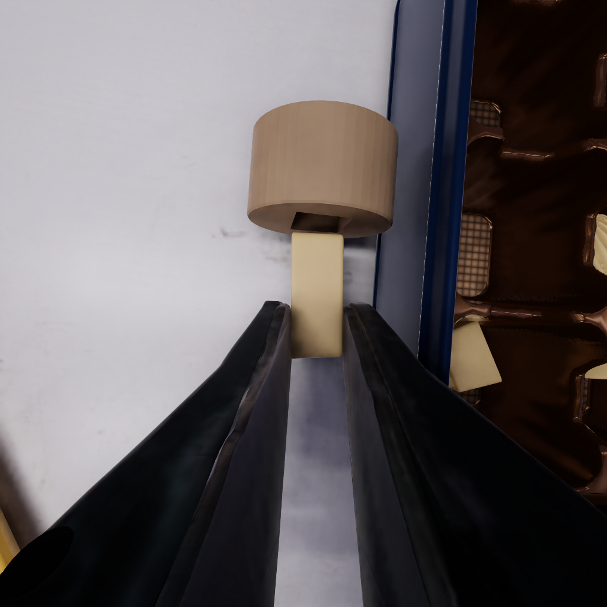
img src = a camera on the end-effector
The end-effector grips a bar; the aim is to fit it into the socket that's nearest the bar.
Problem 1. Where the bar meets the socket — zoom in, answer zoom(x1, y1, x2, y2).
zoom(200, 160, 420, 380)
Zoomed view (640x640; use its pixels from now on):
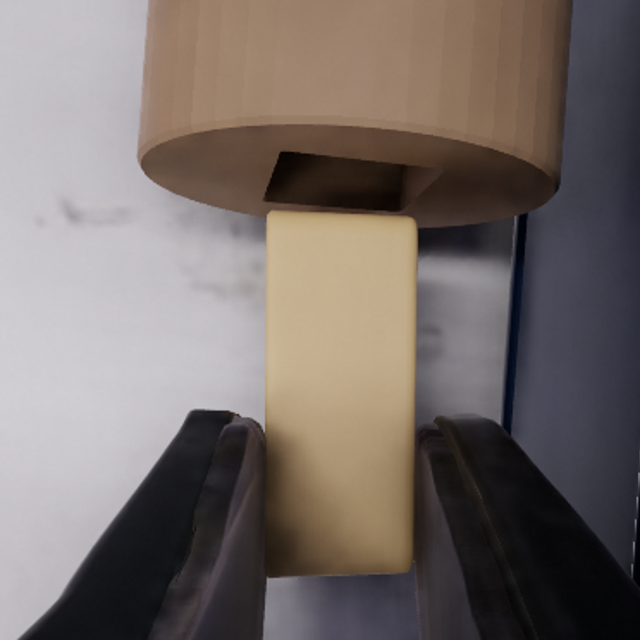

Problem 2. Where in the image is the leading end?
x=344, y=224

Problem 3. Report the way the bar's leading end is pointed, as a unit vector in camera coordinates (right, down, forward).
[0.00, -1.00, -0.03]

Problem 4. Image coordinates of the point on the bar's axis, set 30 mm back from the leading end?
x=343, y=509

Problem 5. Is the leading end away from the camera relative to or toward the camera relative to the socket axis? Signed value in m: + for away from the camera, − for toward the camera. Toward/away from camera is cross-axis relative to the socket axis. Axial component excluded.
+0.004

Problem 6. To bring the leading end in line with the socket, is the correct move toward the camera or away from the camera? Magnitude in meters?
toward, 0.004 m

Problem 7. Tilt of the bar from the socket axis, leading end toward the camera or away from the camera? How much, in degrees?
toward, 2°

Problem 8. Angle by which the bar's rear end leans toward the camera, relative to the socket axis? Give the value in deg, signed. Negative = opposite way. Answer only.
-2

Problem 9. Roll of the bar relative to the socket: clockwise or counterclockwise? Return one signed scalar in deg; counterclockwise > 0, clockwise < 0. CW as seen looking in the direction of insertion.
+10

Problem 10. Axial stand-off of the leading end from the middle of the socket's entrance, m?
0.003 m

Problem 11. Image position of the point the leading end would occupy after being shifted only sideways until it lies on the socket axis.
x=343, y=216

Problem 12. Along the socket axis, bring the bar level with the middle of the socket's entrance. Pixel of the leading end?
x=346, y=195

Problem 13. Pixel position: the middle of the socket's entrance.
x=346, y=186

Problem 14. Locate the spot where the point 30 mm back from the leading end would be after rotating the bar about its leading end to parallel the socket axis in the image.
x=324, y=509
